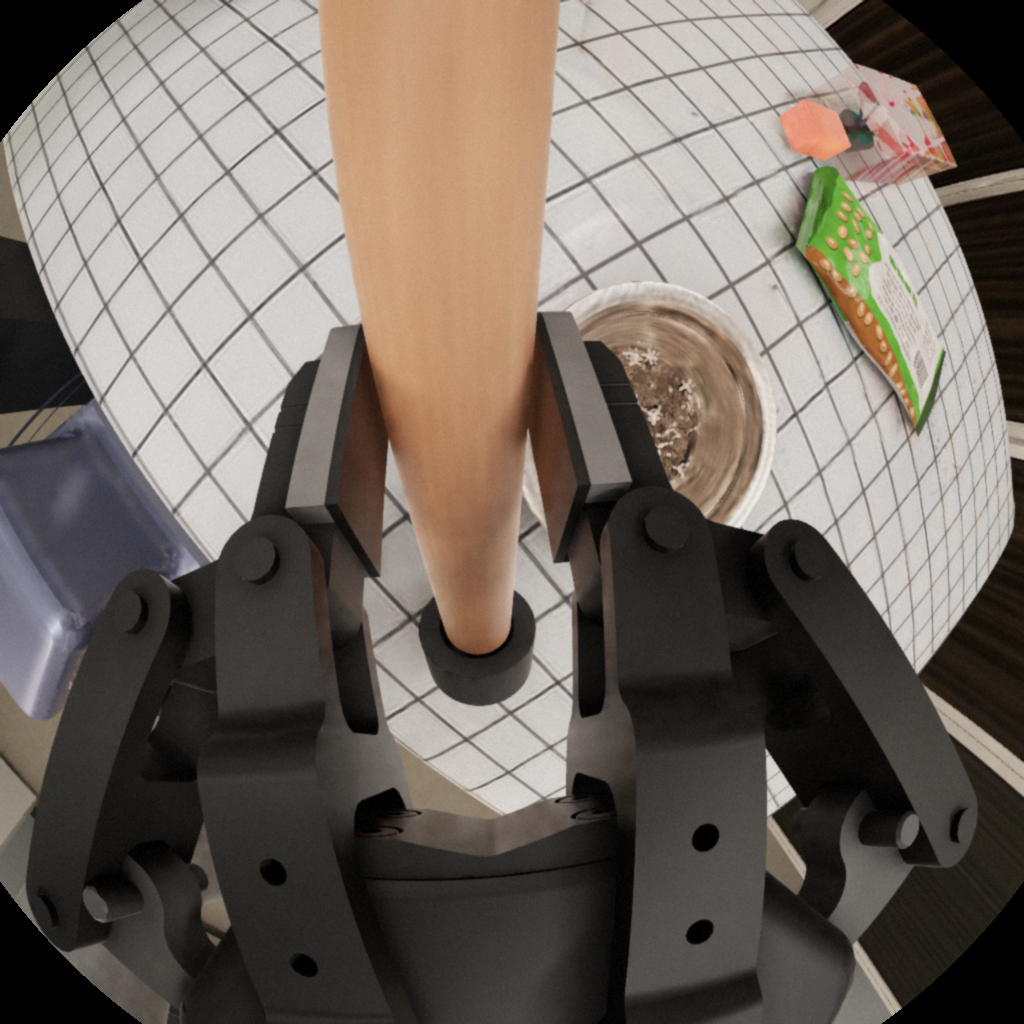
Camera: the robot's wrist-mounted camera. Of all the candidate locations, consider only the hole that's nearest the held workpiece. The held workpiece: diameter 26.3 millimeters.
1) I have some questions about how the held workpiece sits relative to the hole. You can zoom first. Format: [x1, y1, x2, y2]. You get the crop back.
[360, 390, 650, 680]
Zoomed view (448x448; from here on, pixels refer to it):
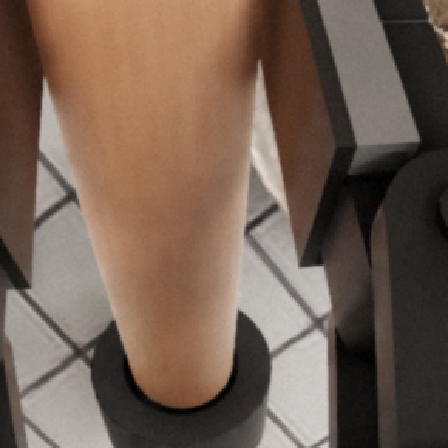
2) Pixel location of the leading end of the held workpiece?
(182, 362)
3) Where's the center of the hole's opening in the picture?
(180, 363)
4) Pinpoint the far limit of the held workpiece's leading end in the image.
(177, 317)
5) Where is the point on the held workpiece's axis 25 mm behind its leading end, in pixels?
(177, 326)
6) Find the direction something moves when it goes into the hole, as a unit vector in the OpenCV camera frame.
[-0.02, 0.72, 0.69]
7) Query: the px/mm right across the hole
3.7
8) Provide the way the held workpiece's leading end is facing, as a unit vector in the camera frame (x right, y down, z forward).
[-0.03, 0.56, 0.83]
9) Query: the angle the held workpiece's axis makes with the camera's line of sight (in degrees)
19.6
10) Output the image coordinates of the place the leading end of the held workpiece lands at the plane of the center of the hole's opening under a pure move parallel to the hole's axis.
(182, 370)
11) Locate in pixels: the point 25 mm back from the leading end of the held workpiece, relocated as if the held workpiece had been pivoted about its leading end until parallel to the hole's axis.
(177, 306)
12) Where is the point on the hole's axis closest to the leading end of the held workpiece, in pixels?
(179, 355)
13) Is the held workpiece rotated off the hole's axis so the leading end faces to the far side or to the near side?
Far side
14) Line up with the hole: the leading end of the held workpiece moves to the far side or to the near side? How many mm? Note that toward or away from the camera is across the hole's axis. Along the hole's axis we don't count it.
2.2 mm to the far side
